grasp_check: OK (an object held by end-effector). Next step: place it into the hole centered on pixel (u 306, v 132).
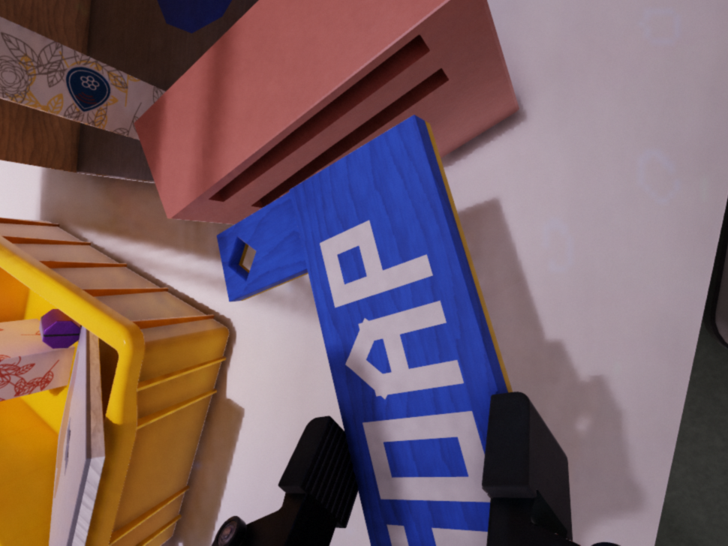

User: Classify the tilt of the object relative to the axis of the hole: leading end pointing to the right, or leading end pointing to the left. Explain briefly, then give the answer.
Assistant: Leading end at [303, 188]
50 mm back along its center line: [343, 356]
If it were straight, that would be at [372, 346]
The difference has a component of 30.3 px to the left
At about 3.67 px/mm, that's 30.3 / 3.67 = 8.3 mm
Its back end leans asin(8.3 / 50) = 10° that way, so its leading end points to the right
Answer: right
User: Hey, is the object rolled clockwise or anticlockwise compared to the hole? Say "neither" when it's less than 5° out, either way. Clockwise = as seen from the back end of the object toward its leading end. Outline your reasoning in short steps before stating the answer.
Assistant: Across its leading end, its midline runs from [223, 235] to [421, 119]
Matched to the hole, that would run from [207, 233] to [432, 127]
So it's rolled about 9° anticlockwise
Answer: anticlockwise
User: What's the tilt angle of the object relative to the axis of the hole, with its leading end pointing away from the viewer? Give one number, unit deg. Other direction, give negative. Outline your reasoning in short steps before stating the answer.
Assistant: If it were straight, the object would be seen about 67° from end-on
It's seen about 68° from end-on
Its back end leans 68 - 67 = 1° away from the viewer, so its leading end points toward the viewer
Answer: -1
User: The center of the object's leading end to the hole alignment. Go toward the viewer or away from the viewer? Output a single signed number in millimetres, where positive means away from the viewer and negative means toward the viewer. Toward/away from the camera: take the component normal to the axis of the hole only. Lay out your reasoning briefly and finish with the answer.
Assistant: Leading end at [303, 188], hole at [306, 132]
Gap along the axis ≈ 16.9 mm
Pushed straight in, it lands at [283, 140]
Its miss has a component of 1.7 px toward the viewer
Scale that way ≈ 1.72 px/mm
Offset = 1.7 / 1.72 = 1.0 mm
Answer: +1.0
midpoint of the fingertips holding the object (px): [416, 445]
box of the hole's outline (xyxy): [208, 34, 428, 200]
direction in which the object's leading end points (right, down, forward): [-0.25, -0.95, 0.18]
